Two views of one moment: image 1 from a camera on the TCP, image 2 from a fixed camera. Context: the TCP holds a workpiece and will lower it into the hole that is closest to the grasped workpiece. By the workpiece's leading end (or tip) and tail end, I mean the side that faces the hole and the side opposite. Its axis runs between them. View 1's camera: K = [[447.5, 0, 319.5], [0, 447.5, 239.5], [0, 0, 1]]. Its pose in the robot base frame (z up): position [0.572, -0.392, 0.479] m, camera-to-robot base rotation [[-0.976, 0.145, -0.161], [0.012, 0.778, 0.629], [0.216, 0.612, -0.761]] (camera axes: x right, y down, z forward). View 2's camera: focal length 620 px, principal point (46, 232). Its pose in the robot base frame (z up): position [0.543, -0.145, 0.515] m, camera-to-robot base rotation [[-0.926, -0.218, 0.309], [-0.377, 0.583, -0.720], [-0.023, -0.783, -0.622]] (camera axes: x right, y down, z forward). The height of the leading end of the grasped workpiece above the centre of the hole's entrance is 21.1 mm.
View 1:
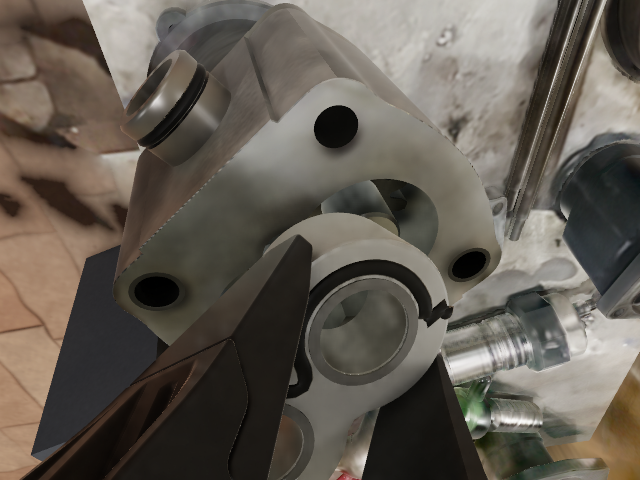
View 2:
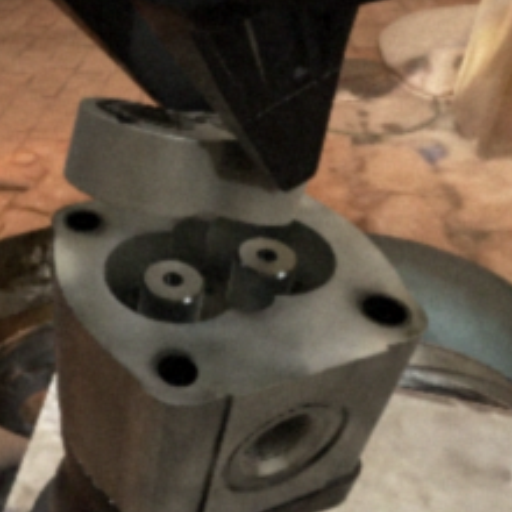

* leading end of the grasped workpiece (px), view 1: (285, 340)
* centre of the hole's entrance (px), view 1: (325, 277)
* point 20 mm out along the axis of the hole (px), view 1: (342, 329)
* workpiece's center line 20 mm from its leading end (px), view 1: (308, 386)
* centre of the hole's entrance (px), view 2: (219, 261)
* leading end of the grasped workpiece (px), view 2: (180, 194)
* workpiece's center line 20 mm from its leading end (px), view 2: (200, 130)
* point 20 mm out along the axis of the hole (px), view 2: (230, 210)
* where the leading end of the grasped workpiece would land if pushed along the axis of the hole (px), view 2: (172, 248)
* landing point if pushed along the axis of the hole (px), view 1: (274, 283)

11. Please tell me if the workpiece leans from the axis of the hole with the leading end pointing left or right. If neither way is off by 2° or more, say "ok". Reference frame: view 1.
left

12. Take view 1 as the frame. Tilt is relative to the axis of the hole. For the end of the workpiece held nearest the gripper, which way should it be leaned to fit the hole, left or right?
left

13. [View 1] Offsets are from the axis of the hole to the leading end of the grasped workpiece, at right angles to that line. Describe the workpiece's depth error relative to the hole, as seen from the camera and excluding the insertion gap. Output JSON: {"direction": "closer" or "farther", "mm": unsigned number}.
{"direction": "closer", "mm": 3.4}

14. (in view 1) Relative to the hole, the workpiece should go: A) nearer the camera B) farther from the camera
B

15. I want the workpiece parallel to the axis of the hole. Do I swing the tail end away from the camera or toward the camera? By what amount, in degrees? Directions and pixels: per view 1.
away, 19°

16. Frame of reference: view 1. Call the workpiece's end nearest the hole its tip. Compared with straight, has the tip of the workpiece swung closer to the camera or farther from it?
farther

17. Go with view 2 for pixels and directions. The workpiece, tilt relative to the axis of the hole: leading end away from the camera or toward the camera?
toward

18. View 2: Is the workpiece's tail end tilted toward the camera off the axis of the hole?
no
